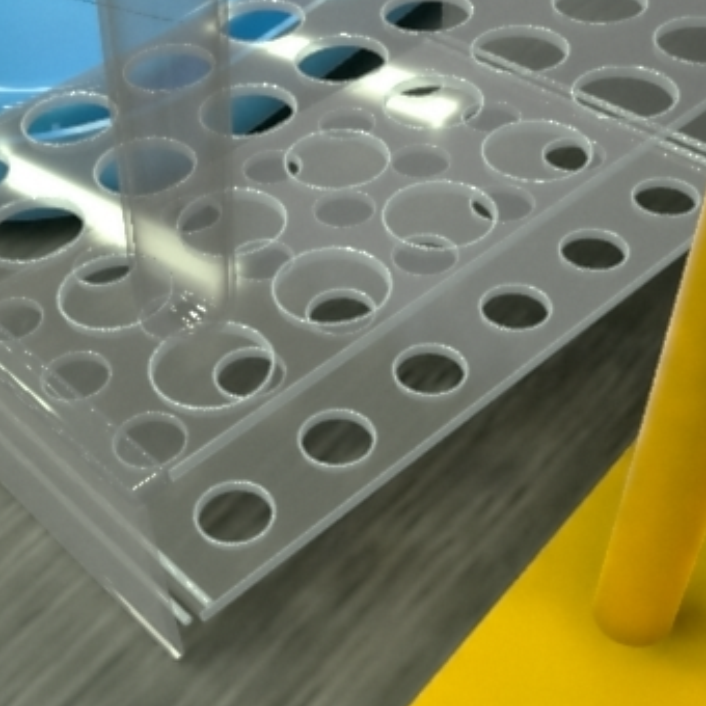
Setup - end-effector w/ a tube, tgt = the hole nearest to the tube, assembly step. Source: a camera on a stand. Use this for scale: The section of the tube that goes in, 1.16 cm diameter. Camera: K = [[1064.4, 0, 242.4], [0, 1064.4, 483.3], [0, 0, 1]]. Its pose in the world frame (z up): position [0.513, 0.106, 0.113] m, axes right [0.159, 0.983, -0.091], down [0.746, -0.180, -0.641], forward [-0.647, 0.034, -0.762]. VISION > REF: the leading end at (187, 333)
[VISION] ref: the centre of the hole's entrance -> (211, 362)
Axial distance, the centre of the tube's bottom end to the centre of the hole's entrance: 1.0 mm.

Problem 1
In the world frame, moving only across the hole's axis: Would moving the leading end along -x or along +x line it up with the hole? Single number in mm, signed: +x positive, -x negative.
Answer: 4
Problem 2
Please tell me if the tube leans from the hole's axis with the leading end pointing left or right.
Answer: left
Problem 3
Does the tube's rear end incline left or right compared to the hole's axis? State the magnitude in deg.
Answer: right, 4°
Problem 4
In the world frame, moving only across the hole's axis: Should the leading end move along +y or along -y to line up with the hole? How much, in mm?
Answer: +y, 2 mm
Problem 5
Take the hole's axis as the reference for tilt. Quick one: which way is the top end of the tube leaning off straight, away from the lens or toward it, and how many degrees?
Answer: Away from the lens, 3°
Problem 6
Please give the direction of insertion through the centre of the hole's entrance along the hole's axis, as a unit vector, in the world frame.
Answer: [0.00, 0.00, -1.00]
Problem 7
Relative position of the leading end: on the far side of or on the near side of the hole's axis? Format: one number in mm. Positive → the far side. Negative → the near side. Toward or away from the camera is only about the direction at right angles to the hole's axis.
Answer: 4
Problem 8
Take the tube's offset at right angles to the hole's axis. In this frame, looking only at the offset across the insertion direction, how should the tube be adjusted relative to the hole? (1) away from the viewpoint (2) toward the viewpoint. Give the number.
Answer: 2
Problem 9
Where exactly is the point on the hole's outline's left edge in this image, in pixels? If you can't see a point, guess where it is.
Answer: (151, 372)
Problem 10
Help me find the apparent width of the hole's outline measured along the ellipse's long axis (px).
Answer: 121 px
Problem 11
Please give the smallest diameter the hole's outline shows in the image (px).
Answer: 82 px
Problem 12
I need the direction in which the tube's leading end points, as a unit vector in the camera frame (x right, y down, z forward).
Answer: [0.02, 0.69, 0.73]
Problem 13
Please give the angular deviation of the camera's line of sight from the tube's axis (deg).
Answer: 51°
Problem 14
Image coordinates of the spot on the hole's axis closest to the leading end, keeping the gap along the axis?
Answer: (210, 355)
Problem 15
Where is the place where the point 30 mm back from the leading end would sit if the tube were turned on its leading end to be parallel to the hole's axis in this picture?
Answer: (145, 94)
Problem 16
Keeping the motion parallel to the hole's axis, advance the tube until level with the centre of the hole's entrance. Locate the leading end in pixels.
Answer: (188, 340)
